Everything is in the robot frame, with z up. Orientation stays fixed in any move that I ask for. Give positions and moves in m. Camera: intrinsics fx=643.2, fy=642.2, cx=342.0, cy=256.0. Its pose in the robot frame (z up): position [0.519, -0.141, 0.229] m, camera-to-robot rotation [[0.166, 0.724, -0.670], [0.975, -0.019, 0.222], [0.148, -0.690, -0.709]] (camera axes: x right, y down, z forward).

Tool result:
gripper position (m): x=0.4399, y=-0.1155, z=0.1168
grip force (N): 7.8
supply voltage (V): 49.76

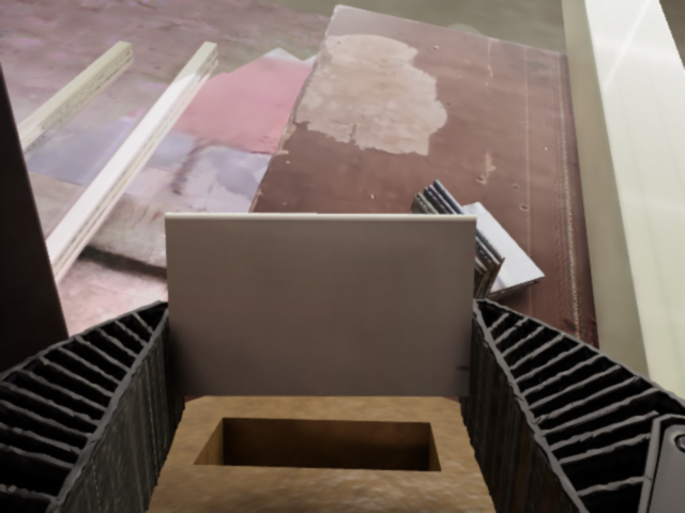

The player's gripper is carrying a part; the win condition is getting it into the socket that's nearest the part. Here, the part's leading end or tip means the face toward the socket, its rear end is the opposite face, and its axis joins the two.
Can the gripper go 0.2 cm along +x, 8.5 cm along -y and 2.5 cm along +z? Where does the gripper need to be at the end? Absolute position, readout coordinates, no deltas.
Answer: x=0.4419, y=-0.2005, z=0.1418
